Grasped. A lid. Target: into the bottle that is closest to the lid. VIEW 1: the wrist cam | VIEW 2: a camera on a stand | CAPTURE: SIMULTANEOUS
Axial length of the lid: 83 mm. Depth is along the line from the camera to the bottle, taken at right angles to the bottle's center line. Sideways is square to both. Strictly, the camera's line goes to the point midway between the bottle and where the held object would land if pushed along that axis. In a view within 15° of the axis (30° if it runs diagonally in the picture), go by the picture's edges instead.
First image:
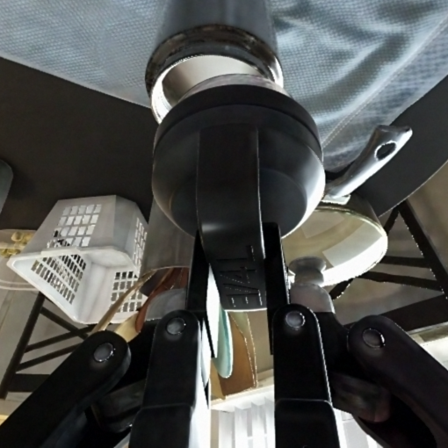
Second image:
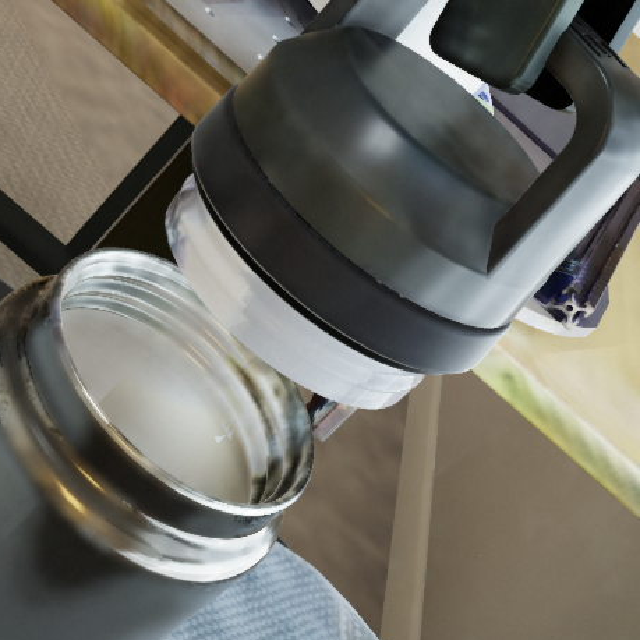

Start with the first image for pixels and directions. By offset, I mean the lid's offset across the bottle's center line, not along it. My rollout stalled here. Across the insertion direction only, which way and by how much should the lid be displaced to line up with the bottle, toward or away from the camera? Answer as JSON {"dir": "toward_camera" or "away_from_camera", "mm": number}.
{"dir": "away_from_camera", "mm": 6.3}

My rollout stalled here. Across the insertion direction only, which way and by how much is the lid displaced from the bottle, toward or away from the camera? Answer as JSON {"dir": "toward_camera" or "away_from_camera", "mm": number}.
{"dir": "toward_camera", "mm": 6.3}

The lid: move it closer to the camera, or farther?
Farther

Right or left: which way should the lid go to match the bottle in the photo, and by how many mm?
Left, 12.8 mm

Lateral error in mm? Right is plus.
12.8 mm

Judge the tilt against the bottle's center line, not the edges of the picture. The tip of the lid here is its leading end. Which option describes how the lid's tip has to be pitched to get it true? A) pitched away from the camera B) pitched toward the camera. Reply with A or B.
B

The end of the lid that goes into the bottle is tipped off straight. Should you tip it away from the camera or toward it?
toward
